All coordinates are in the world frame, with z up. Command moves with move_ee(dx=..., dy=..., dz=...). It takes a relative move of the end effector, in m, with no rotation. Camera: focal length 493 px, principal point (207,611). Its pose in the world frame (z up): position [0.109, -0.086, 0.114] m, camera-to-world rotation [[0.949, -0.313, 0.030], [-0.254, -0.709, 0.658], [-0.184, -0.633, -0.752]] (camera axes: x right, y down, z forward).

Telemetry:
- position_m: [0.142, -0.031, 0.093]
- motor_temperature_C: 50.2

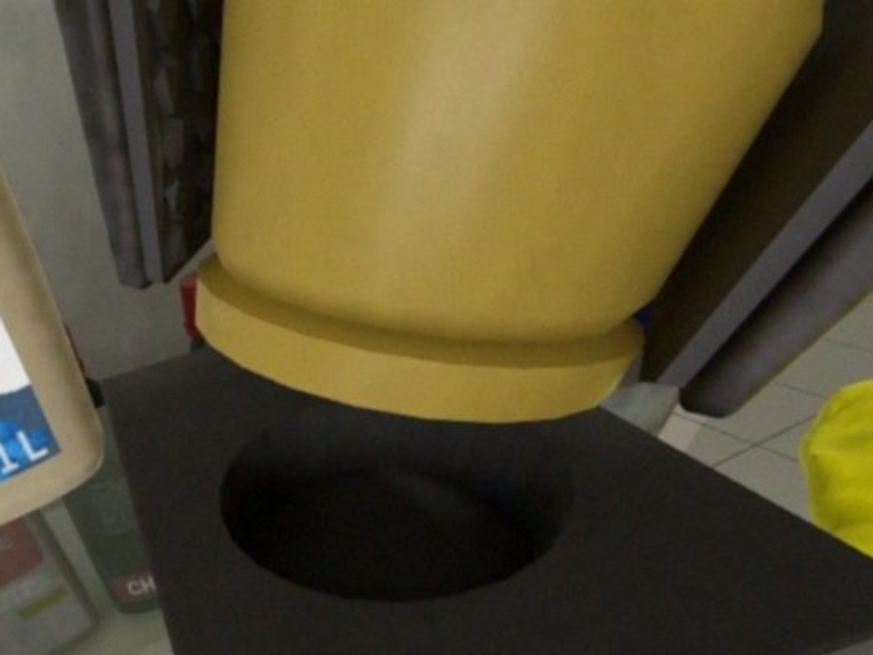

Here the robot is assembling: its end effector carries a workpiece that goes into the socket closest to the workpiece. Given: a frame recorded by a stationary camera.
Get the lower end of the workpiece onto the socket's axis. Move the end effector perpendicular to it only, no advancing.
move_ee(dx=0.000, dy=0.000, dz=0.000)
